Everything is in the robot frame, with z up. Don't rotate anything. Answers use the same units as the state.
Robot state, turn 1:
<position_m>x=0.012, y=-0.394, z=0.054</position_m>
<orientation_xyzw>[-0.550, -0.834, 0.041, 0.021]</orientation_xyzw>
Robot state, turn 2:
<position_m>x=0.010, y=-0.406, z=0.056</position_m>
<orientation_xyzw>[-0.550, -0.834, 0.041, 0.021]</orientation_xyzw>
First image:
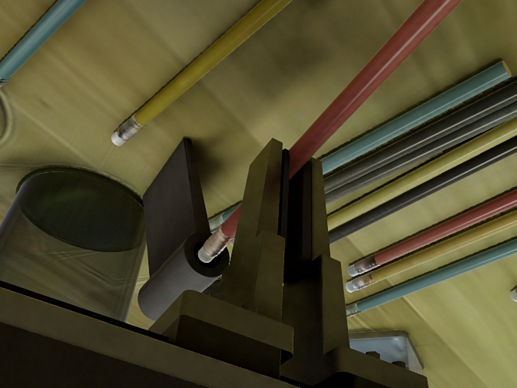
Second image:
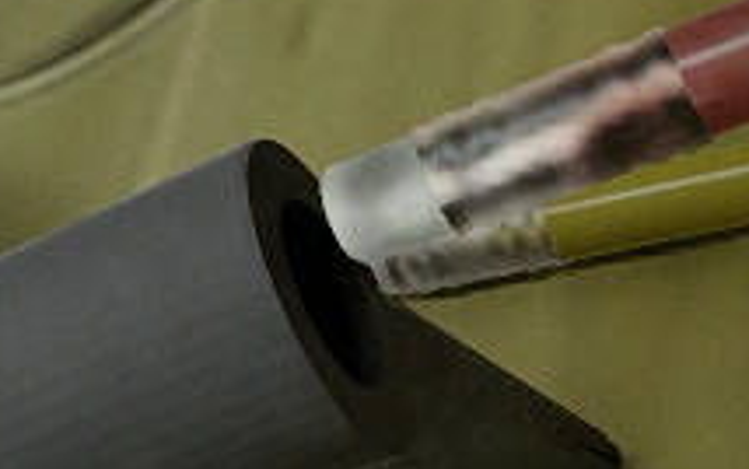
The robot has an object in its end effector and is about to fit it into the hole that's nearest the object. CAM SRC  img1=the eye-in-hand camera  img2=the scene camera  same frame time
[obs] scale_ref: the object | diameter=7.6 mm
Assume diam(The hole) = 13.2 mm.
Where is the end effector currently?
x=0.010, y=-0.406, z=0.056
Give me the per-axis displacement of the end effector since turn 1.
x=-0.002, y=-0.012, z=0.002
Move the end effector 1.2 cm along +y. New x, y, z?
x=0.010, y=-0.394, z=0.056
